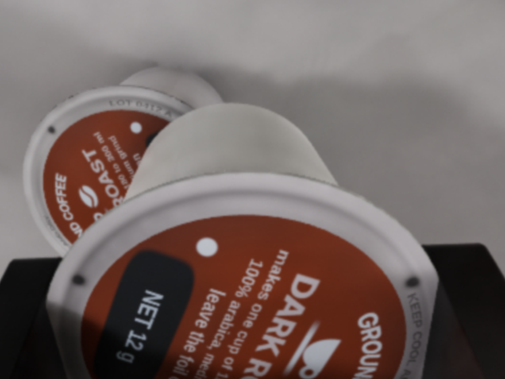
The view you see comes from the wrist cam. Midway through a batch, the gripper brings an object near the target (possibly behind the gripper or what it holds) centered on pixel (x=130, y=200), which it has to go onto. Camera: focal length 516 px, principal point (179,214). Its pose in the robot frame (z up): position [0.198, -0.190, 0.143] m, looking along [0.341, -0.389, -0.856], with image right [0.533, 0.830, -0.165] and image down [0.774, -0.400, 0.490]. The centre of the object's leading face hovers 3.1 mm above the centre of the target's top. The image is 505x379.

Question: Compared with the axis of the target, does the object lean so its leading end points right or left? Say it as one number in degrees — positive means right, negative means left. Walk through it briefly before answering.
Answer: Leading end at (228,189)
30 mm back along its center line: (234,280)
If it were straight, that would be at (211,278)
The difference has a component of 22.4 px right
At about 6.54 px/mm, that's 22.4 / 6.54 = 3.4 mm
Its tail end leans asin(3.4 / 30) = 7° that way, so its leading end points left
Final answer: -7
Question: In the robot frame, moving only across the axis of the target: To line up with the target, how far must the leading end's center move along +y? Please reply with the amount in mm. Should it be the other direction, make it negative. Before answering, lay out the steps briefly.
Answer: Move right ≈ -18.6 mm, along [0.77, 0.63, 0.00]
Move farther from the camera ≈ 12.4 mm, along [0.63, -0.77, 0.00]
y: -18.6 × 0.63 + 12.4 × -0.77 = -21.3 mm
Final answer: -21.3
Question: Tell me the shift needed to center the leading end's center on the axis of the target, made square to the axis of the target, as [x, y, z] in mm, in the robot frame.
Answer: [-6.5, -21.3, 0.0]
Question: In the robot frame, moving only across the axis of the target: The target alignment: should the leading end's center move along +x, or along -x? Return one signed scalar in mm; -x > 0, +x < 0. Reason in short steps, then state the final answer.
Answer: Move right ≈ -18.6 mm, along [0.77, 0.63, 0.00]
Move farther from the camera ≈ 12.4 mm, along [0.63, -0.77, 0.00]
x: -18.6 × 0.77 + 12.4 × 0.63 = -6.5 mm
Final answer: 6.5
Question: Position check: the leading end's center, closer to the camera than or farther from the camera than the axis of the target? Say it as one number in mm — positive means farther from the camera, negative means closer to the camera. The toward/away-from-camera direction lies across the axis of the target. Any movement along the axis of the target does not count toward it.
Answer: -12.4
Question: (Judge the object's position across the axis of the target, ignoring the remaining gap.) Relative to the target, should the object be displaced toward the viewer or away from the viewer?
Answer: Away from the viewer
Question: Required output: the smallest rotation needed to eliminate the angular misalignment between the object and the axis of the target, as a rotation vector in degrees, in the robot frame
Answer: [5, -4, 0]
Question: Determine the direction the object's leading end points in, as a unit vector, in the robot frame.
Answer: [-0.07, -0.09, -0.99]
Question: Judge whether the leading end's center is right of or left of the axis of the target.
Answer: Right
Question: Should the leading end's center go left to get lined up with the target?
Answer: Yes
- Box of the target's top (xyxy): [35, 105, 228, 280]
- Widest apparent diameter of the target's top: 200 px
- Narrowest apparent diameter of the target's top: 169 px
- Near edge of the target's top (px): (158,110)
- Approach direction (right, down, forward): [0.16, -0.49, 0.86]
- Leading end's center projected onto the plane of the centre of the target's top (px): (229,183)
